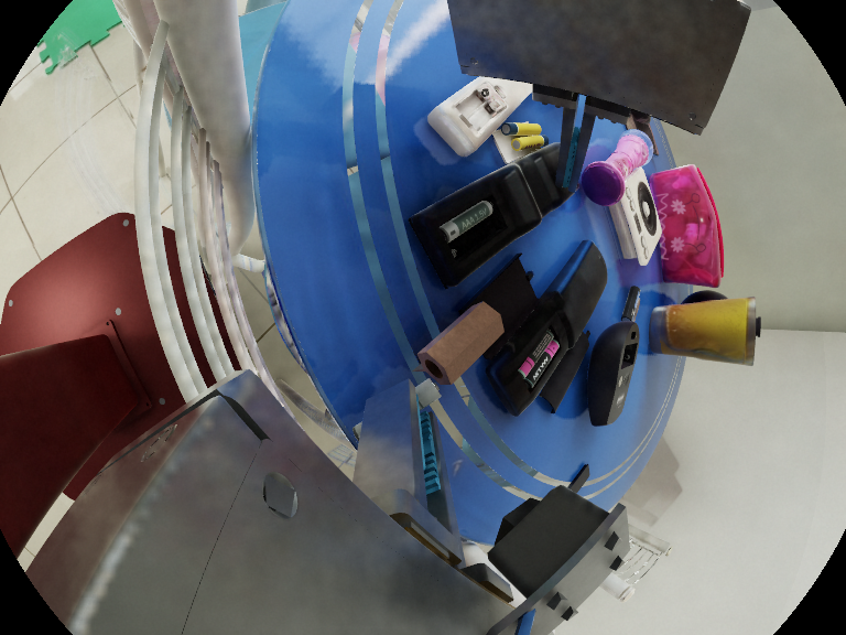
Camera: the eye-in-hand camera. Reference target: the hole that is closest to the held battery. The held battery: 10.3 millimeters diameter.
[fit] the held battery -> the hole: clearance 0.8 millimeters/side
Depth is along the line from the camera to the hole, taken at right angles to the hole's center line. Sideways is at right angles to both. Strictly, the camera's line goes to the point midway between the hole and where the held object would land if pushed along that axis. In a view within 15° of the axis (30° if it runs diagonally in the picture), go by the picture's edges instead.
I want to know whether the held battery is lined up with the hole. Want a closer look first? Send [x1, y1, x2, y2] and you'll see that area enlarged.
[390, 300, 510, 420]
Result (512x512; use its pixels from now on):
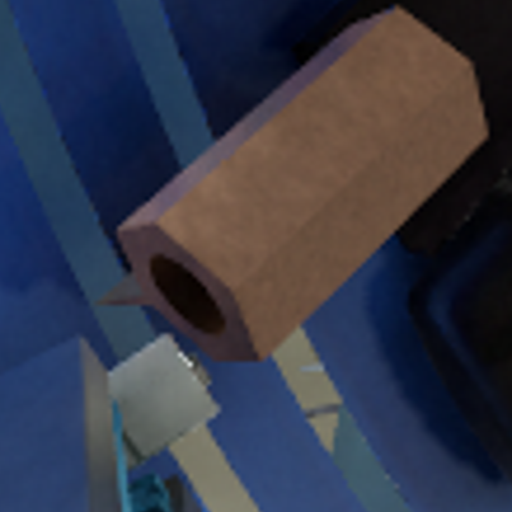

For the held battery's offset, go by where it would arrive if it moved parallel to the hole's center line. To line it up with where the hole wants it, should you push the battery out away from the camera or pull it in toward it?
Push out

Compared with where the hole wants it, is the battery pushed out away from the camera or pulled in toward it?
Pulled in

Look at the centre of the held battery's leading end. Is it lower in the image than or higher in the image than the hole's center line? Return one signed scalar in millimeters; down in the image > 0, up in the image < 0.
6.9

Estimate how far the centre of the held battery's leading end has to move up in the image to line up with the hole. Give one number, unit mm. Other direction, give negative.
6.9

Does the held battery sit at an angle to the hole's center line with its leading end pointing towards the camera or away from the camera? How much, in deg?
towards, 19 degrees

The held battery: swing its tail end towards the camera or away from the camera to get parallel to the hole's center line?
towards
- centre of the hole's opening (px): [186, 295]
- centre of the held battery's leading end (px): [202, 366]
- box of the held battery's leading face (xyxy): [176, 327, 228, 404]
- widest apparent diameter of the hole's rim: 105 px
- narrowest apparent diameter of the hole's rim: 38 px
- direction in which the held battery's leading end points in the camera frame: [0.83, -0.55, 0.09]
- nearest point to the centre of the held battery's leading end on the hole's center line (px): [150, 329]
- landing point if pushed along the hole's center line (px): [239, 331]
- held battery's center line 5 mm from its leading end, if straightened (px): [170, 396]
